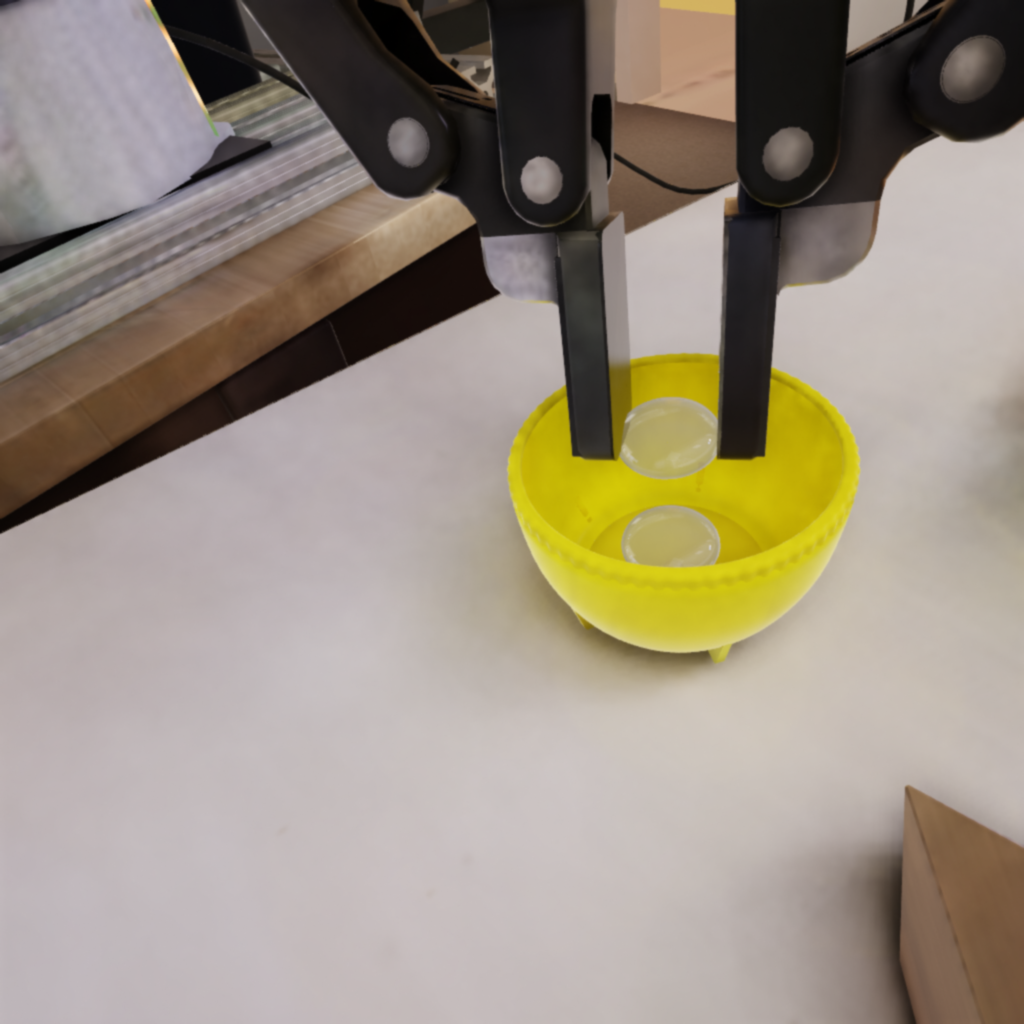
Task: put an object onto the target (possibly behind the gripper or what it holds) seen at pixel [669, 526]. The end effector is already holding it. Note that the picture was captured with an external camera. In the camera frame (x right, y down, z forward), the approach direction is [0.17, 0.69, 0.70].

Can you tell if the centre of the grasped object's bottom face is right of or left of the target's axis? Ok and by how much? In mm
left, 0.2 mm

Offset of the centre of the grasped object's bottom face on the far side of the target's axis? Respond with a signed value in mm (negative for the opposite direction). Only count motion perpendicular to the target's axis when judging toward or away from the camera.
1.6

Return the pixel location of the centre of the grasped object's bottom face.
(667,448)

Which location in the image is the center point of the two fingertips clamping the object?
(667,435)

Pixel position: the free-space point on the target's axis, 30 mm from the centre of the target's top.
(668,407)

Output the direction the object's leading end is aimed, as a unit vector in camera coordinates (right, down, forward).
[0.17, 0.71, 0.68]

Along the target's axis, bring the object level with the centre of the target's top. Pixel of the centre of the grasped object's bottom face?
(668,521)

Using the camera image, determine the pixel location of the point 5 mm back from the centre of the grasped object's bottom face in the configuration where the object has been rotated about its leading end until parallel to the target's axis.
(667,426)
